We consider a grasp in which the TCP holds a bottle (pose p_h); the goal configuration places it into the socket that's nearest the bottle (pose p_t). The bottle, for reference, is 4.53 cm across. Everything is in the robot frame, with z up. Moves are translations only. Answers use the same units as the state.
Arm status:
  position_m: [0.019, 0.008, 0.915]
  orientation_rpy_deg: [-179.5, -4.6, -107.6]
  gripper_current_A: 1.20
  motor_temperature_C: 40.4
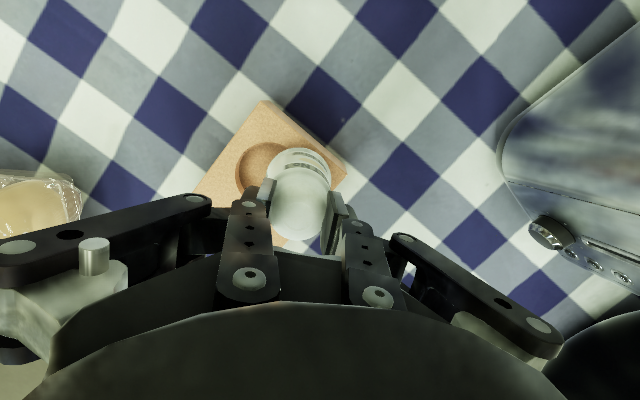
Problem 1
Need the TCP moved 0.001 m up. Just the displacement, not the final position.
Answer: [0.000, 0.000, 0.001]
